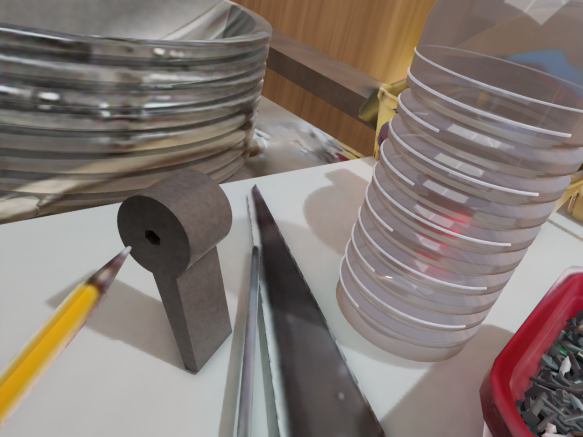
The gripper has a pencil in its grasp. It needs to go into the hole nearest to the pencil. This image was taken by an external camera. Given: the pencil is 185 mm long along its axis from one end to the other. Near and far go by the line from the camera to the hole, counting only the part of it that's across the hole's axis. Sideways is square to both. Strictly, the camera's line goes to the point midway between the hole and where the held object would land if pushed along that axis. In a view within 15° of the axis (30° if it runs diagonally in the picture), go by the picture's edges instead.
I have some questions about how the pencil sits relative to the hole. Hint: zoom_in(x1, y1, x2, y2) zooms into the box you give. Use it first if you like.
zoom_in(50, 190, 190, 330)
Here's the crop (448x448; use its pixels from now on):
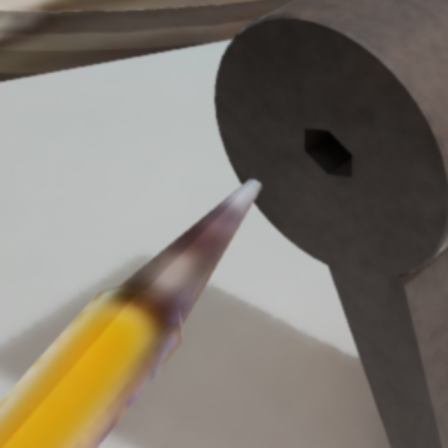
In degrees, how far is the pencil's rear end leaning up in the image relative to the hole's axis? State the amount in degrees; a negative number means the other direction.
-14
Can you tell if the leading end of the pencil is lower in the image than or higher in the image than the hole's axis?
higher
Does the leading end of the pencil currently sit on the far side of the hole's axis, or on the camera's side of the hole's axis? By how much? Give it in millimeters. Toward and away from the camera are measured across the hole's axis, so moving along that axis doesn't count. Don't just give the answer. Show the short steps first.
Leading end at (255, 183), hole at (328, 152)
Gap along the axis ≈ 10.7 mm
Pushed straight in, it lands at (312, 146)
Its miss has a component of 9.1 px away from the camera
Scale that way ≈ 4.89 px/mm
Offset = 9.1 / 4.89 = 1.9 mm
Final answer: far side, 1.9 mm
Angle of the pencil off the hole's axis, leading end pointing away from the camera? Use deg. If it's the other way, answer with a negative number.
+1
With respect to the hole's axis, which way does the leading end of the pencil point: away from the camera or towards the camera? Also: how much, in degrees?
away, 1°
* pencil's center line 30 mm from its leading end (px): (108, 355)
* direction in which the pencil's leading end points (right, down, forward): [0.26, -0.59, 0.76]
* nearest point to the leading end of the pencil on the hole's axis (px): (271, 190)
